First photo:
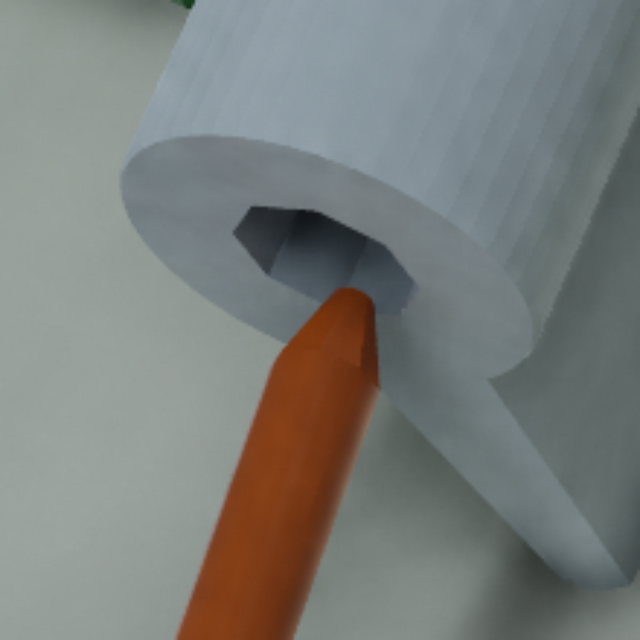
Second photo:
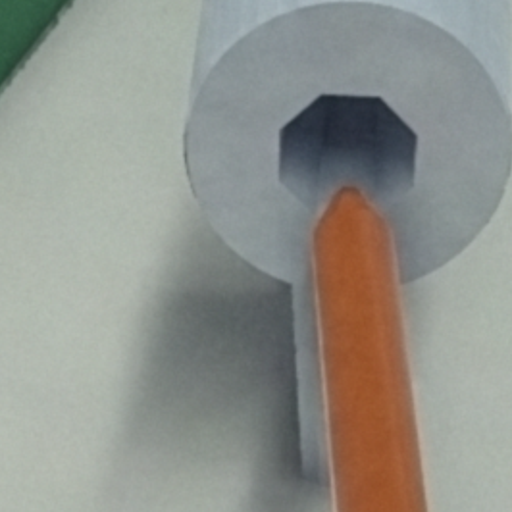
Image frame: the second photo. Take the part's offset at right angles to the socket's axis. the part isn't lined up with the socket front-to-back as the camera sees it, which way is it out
back, away from the camera

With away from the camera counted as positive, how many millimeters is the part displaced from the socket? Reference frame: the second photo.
3.6 mm

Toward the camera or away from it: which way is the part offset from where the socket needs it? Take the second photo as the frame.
Away

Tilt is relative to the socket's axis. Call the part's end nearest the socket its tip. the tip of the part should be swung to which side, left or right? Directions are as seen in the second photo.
right

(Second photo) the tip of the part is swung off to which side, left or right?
left
